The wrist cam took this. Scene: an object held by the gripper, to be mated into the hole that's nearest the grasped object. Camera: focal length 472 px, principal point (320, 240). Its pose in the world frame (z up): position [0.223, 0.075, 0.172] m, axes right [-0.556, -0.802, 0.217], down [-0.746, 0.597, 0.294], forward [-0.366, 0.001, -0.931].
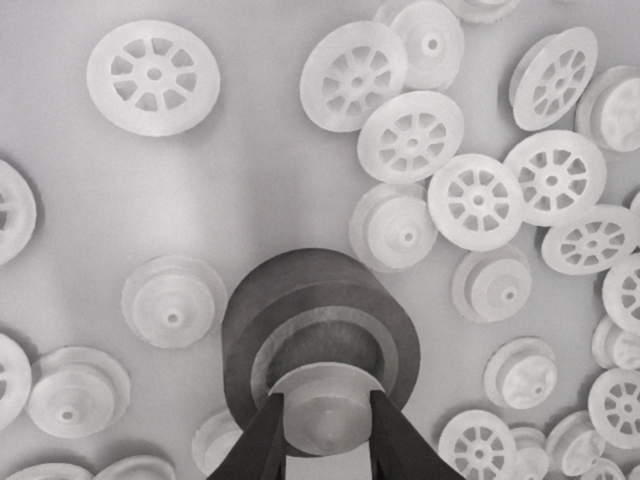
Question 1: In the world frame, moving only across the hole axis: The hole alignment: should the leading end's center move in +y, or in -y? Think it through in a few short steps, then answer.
Move right ≈ 2.4 mm, along [-0.28, -0.96, 0.00]
Move away from the camera ≈ -1.1 mm, along [-0.96, 0.28, 0.00]
y: 2.4 × -0.96 + -1.1 × 0.28 = -2.6 mm
Final answer: -y
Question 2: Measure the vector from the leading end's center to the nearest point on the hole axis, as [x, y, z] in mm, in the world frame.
[0.4, -2.7, 0.0]
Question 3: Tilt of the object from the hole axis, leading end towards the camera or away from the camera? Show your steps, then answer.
Leading end at (326, 401)
10 mm back along its center line: (328, 438)
If it were straight, that would be at (337, 429)
The difference has a component of 6.1 px away from the camera
At about 3.61 px/mm, that's 6.1 / 3.61 = 1.7 mm
Its back end leans asin(1.7 / 10) = 10° that way, so its leading end points towards the camera
Final answer: towards
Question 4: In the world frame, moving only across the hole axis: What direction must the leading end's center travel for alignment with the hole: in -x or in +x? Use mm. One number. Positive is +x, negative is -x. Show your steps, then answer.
Move right ≈ 2.4 mm, along [-0.28, -0.96, 0.00]
Move away from the camera ≈ -1.1 mm, along [-0.96, 0.28, 0.00]
x: 2.4 × -0.28 + -1.1 × -0.96 = 0.4 mm
Final answer: 0.4
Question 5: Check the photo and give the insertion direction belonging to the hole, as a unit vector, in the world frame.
[0.00, 0.00, -1.00]
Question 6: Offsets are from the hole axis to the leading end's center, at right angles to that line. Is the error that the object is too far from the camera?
Yes
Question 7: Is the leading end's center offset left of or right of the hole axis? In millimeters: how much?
left, 2.4 mm
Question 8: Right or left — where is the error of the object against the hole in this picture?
Left
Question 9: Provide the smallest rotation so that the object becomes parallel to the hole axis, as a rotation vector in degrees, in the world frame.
[17, 5, 0]
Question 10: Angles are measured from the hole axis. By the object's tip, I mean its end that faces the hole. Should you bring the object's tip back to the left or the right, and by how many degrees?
The left, 15°
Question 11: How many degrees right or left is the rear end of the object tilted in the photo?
15° left.
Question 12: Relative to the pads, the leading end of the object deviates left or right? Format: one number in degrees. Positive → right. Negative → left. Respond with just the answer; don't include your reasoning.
0
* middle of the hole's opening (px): (326, 375)
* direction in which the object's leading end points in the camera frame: [-0.02, -0.52, 0.85]
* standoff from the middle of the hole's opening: 7.9 mm
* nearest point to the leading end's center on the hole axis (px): (334, 393)
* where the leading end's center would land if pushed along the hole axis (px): (319, 382)
